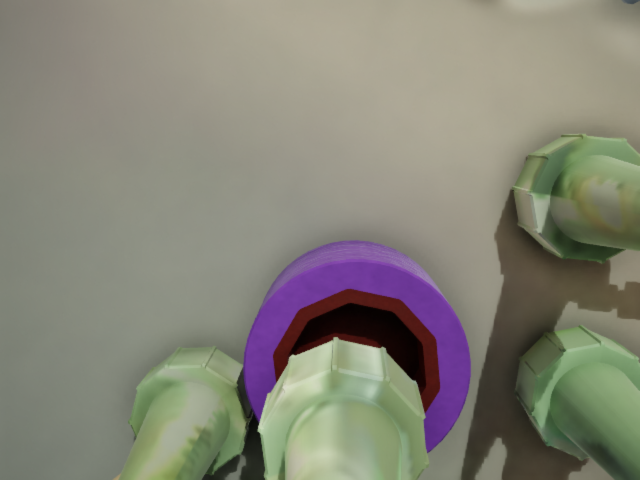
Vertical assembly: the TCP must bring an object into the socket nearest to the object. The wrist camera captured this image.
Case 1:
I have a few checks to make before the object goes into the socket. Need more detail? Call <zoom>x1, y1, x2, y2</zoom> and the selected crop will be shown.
<zoom>200, 140, 540, 480</zoom>
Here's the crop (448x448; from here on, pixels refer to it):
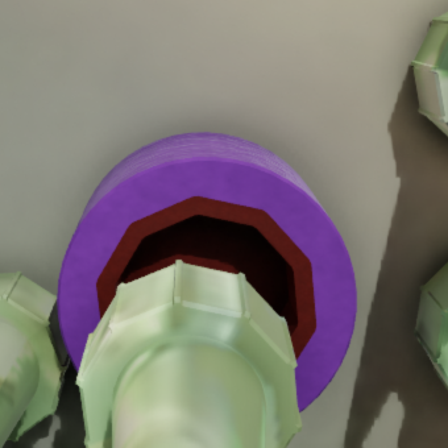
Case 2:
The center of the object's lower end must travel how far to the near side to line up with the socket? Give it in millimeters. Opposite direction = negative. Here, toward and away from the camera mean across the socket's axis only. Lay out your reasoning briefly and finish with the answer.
Leading end at (189,356), socket at (206,305)
Gap along the axis ≈ 18.6 mm
Pushed straight in, it lands at (188,313)
Its miss has a component of 7.2 px to the far side
Scale that way ≈ 5.37 px/mm
Offset = 7.2 / 5.37 = 1.3 mm
So: 1.3
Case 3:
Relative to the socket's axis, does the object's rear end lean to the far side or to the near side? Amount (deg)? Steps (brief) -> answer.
If it were straight, the object would be seen about 23° from end-on
It's seen about 26° from end-on
Its rear end leans 26 - 23 = 3° to the far side, so its leading end points to the near side
So: Far side, 3°
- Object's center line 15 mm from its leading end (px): (189,405)
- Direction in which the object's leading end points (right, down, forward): [0.04, -0.20, 0.98]
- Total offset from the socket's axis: 3.6 mm
